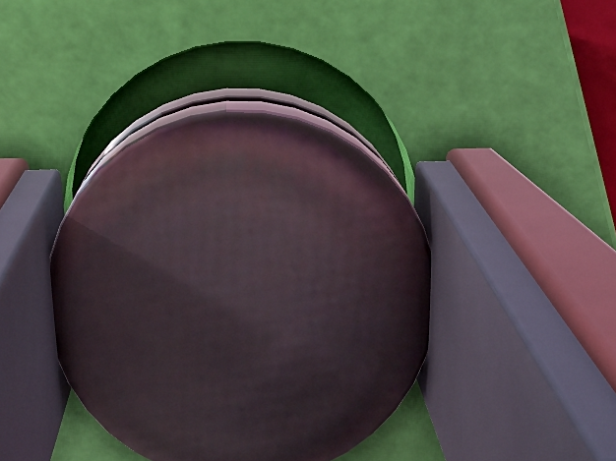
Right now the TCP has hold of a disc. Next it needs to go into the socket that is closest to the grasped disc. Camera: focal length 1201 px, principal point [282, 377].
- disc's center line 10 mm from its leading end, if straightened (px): [243, 299]
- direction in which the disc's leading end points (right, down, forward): [-0.04, -0.37, 0.93]

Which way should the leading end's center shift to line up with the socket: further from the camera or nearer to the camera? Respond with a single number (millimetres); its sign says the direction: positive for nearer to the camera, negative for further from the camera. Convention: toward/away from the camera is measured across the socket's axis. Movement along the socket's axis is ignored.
1.9
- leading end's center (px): [241, 265]
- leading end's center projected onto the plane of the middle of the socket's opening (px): [239, 241]
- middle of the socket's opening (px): [242, 223]

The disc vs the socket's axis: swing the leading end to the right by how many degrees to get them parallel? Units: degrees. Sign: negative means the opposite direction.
-1
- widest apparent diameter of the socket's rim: 355 px
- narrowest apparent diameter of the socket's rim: 343 px
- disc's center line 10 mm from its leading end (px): [242, 298]

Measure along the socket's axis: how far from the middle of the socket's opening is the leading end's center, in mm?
Can't tell exactly when looking along the axis: roughly 5 to 18 mm. A side view would help.
